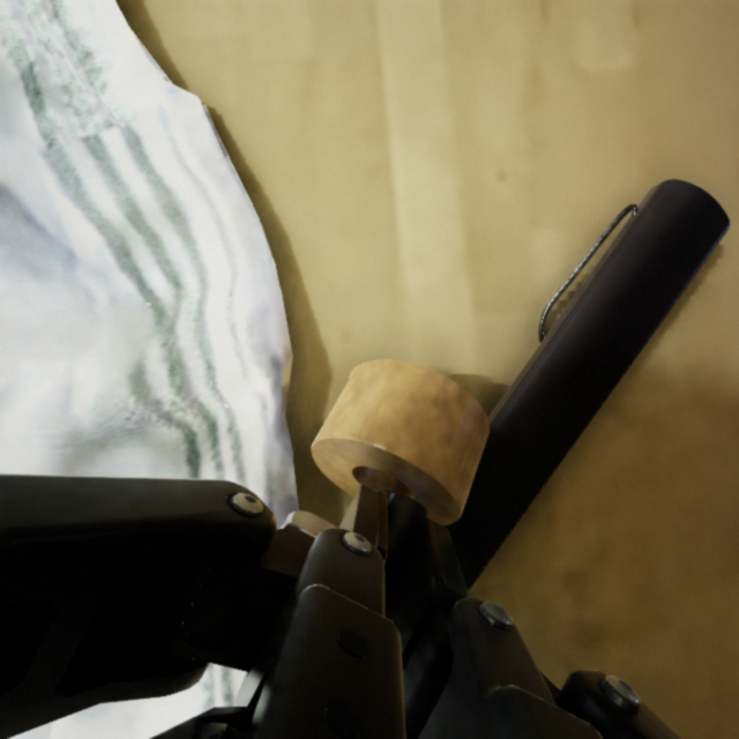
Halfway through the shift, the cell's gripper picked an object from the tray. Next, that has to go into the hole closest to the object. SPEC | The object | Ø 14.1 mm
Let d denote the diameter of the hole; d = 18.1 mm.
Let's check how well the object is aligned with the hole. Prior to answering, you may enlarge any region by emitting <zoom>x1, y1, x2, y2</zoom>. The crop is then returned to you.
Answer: <zoom>310, 380, 530, 600</zoom>
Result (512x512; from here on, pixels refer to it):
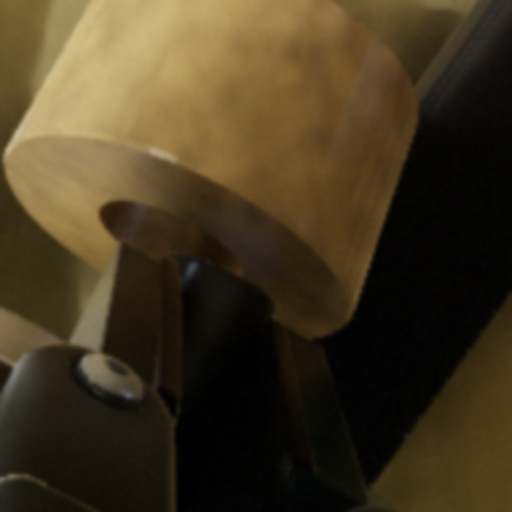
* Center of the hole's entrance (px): (169, 244)
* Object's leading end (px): (221, 275)
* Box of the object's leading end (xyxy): [164, 245, 280, 305]
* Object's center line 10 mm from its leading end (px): (186, 361)
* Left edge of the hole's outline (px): (98, 210)
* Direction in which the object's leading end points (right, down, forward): [0.41, -0.80, 0.43]
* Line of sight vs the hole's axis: 70°
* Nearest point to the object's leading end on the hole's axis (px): (162, 258)
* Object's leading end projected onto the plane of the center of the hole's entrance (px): (227, 261)
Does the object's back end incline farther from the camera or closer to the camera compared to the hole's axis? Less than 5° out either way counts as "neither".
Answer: Farther
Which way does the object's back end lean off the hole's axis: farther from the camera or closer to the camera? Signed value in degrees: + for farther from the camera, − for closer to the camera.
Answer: +7
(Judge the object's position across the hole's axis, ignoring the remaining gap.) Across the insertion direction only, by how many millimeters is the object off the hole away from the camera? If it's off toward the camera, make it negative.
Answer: -3.1 mm
